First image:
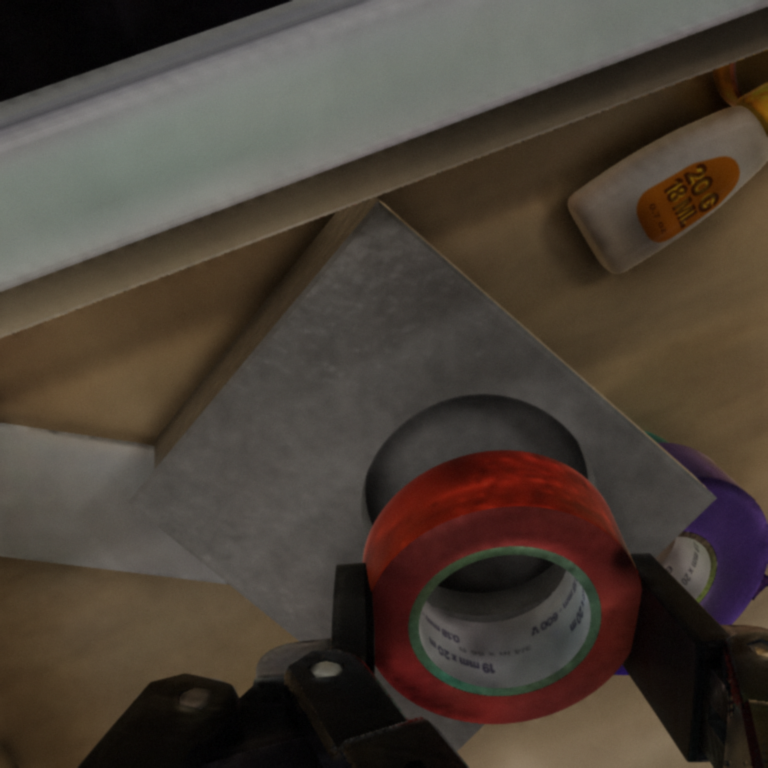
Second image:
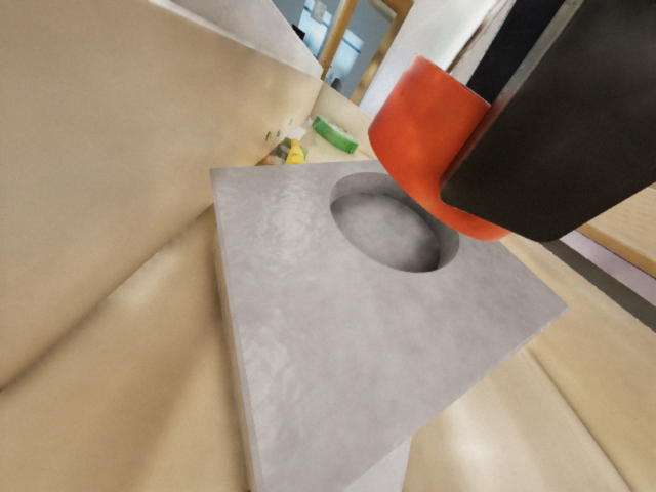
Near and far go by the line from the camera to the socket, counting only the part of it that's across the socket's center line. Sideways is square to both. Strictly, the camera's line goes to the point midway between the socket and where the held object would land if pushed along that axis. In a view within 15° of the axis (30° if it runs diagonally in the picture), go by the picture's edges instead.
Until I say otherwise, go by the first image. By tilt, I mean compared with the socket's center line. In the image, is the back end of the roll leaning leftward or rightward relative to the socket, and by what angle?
Rightward, 3.7°
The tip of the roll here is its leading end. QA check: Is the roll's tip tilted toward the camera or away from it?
The tip is tilted 13.3° toward the camera.
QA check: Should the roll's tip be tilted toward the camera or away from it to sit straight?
The tip should be tilted 13.3° away from the camera.
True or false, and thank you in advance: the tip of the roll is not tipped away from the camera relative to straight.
True
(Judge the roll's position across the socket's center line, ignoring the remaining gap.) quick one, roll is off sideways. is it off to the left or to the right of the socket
to the right
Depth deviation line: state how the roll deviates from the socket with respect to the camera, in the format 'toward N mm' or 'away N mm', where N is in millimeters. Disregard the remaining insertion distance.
away 4.9 mm
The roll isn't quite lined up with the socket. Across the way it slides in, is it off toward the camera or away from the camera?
away
